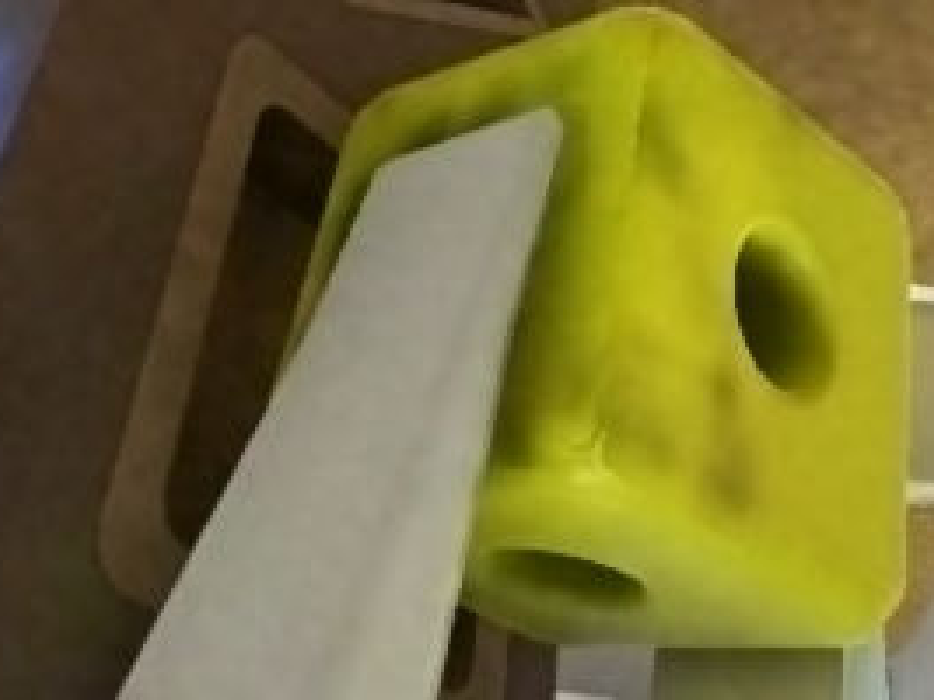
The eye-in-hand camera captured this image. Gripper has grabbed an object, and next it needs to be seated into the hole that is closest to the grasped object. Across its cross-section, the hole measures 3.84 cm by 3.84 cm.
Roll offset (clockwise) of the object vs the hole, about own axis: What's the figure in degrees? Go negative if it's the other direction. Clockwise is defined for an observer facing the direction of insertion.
-1

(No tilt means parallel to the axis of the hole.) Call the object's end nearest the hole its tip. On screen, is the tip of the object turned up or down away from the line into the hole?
up

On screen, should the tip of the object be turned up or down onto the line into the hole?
down

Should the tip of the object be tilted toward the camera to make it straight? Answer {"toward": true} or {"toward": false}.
{"toward": true}

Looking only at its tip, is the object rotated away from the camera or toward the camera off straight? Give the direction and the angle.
Away from the camera, 11°

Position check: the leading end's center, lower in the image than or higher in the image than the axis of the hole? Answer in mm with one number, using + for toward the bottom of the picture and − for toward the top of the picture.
0

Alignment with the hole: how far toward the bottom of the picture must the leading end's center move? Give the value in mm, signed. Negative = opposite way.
0

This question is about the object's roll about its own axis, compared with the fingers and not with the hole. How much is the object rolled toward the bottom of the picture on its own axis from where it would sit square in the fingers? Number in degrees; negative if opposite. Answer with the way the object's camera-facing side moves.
2

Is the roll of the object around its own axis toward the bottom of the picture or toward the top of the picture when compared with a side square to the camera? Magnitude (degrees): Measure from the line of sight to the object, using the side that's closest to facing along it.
up, 29°

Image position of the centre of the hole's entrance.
(364, 388)

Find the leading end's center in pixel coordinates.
(443, 366)

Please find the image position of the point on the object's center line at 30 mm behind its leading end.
(732, 317)

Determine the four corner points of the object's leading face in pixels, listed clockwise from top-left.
(347, 95), (602, 266), (543, 649), (228, 502)

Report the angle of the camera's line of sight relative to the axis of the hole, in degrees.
52°

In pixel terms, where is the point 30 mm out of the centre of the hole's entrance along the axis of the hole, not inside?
(664, 314)

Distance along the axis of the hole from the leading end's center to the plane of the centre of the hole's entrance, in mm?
8 mm

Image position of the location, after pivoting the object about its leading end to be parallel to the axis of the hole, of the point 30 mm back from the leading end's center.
(763, 286)

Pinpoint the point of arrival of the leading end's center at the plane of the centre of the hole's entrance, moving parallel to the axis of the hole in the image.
(365, 386)
